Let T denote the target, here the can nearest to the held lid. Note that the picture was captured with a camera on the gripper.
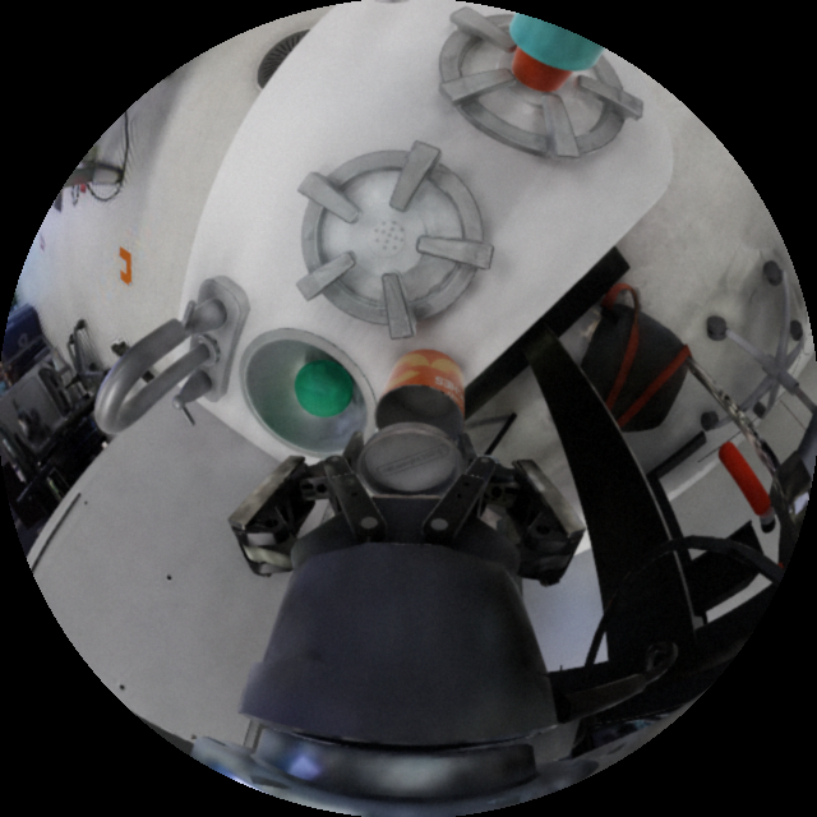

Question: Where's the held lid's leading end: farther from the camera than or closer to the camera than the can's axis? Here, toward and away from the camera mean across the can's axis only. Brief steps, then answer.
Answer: Leading end at (410, 460), can at (418, 422)
Gap along the axis ≈ 33.6 mm
Pushed straight in, it lands at (417, 426)
Its miss has a component of 3.8 px farther from the camera
Scale that way ≈ 1.06 px/mm
Offset = 3.8 / 1.06 = 3.6 mm
Answer: Farther
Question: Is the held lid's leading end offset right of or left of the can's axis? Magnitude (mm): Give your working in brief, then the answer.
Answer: Leading end at (410, 460), can at (418, 422)
Gap along the axis ≈ 33.6 mm
Pushed straight in, it lands at (417, 426)
Its miss has a component of 0.0 px left
Scale that way ≈ 1.4 px/mm
Offset = 0.0 / 1.4 = 0.0 mm
Answer: 0.0 mm
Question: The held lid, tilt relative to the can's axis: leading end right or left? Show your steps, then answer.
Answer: Leading end at (410, 460)
10 mm back along its center line: (410, 472)
If it were straight, that would be at (407, 472)
The difference has a component of 2.4 px right
At about 1.65 px/mm, that's 2.4 / 1.65 = 1.5 mm
Its rear end leans asin(1.5 / 10) = 9° that way, so its leading end points left
Answer: Left
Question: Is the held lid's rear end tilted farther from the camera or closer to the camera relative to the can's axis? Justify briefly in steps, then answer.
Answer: Leading end at (410, 460)
10 mm back along its center line: (410, 472)
If it were straight, that would be at (407, 472)
The difference has a component of 0.9 px closer to the camera
At about 1.04 px/mm, that's 0.9 / 1.04 = 0.9 mm
Its rear end leans asin(0.9 / 10) = 5° that way, so its leading end points farther from the camera
Answer: Closer
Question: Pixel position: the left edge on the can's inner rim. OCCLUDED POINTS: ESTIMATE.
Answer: (376, 413)
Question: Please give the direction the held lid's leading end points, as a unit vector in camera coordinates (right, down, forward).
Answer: [0.01, -0.55, 0.84]
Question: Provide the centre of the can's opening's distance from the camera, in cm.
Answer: 20.1 cm
